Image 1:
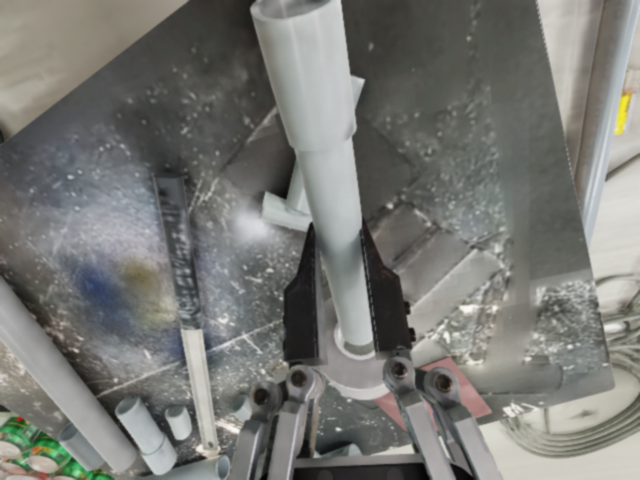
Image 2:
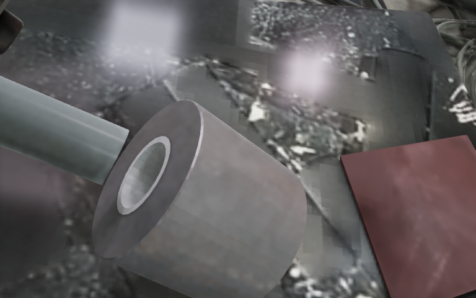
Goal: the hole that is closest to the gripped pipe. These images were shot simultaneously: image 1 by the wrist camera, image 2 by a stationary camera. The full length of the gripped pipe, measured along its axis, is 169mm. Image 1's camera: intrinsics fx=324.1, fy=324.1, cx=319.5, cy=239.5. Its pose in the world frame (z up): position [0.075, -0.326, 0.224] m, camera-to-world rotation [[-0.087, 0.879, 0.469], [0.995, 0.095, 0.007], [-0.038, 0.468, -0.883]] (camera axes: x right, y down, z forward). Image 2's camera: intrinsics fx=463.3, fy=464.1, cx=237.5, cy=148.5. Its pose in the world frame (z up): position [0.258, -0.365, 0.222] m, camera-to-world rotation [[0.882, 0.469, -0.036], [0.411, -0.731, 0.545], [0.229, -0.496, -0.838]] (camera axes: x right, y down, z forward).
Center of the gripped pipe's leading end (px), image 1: (358, 330)
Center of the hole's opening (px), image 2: (142, 174)
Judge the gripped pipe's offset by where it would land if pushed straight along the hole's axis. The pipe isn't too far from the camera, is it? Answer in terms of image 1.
No, it isn't.
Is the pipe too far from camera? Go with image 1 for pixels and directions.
No
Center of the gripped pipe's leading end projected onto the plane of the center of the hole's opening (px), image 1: (359, 336)
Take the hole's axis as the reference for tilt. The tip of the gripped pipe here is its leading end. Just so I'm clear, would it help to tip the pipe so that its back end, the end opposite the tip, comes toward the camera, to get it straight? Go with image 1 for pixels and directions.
Yes
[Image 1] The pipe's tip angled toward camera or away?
toward
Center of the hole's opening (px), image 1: (358, 334)
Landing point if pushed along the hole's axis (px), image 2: (144, 173)
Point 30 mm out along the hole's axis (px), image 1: (355, 320)
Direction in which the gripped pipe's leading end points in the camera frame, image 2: [0.87, 0.38, 0.32]
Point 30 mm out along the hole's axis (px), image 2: (70, 132)
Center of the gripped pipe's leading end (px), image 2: (117, 158)
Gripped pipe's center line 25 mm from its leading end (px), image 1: (353, 307)
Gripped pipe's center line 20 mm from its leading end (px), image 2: (61, 136)
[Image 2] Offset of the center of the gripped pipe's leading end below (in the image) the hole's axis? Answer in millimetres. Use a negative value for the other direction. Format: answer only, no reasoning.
-0.5
